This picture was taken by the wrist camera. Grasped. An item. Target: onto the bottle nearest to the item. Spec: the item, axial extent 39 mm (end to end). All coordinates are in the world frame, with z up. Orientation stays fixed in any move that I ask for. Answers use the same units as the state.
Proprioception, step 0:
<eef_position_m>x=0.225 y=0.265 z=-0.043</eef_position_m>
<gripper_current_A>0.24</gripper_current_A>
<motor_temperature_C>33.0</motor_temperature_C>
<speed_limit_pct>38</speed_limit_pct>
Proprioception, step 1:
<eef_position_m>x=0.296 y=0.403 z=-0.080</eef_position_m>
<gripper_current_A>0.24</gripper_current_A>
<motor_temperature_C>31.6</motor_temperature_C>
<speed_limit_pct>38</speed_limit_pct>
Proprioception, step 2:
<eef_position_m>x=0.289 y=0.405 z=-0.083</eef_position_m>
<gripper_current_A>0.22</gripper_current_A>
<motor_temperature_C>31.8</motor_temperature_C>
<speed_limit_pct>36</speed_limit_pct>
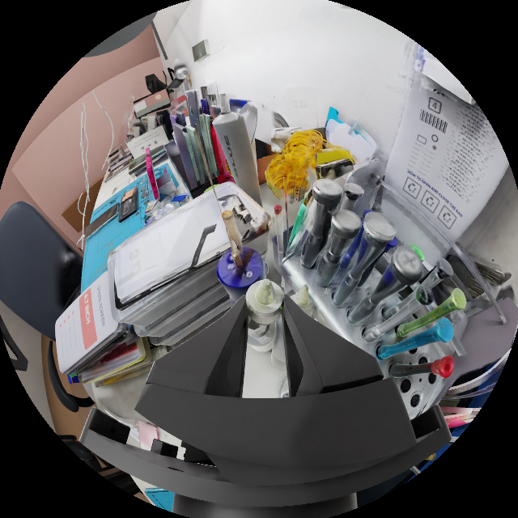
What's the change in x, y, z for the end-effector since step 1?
x=-0.007 y=0.002 z=-0.003
